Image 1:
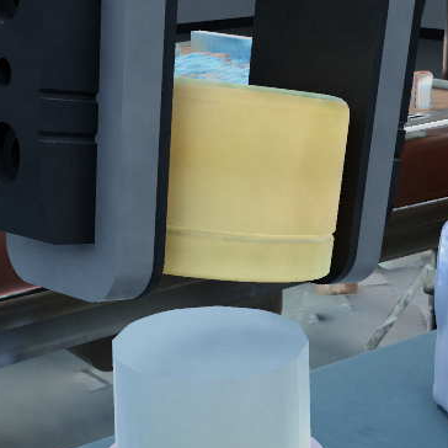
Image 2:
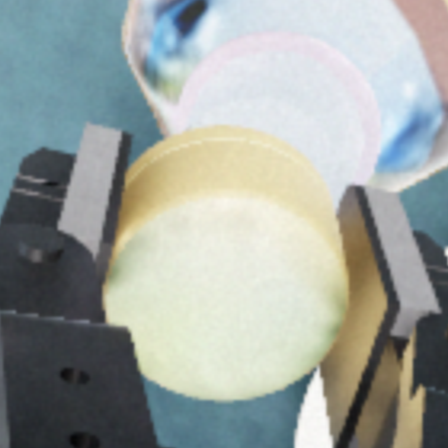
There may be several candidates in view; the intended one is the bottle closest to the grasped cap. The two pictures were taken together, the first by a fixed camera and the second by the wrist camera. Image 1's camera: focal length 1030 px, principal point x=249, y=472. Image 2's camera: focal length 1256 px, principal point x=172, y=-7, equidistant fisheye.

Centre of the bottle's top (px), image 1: x=209, y=340
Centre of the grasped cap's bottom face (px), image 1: x=204, y=259
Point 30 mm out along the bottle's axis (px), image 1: x=199, y=111
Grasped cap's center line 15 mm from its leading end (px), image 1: x=215, y=137
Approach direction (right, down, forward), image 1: [0.02, 0.87, 0.49]
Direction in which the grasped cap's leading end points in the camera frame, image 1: [-0.10, 0.94, 0.33]
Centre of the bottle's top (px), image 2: x=258, y=181
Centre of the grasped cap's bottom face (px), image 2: x=222, y=228
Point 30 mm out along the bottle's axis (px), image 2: x=218, y=276
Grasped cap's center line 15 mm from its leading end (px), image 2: x=224, y=280
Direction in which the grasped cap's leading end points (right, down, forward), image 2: [0.02, -0.29, 0.96]
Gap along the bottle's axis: 12.5 mm
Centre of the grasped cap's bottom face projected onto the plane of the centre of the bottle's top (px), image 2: x=238, y=191
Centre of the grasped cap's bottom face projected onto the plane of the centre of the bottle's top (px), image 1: x=208, y=350
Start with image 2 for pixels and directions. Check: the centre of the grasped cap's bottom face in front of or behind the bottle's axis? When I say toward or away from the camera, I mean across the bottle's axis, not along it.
Behind
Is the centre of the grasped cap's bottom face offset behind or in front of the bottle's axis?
Behind
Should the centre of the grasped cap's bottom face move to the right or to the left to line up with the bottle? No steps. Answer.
Right
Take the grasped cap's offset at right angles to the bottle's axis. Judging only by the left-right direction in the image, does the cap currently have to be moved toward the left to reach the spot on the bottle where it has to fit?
No
